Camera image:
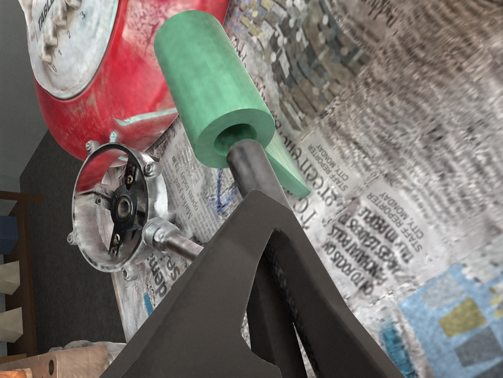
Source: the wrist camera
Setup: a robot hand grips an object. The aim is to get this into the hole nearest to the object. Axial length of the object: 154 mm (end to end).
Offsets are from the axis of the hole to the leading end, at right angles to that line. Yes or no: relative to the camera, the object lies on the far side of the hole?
Yes

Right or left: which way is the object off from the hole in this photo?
It's off to the right.

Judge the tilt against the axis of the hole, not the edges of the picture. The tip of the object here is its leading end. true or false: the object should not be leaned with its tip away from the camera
false
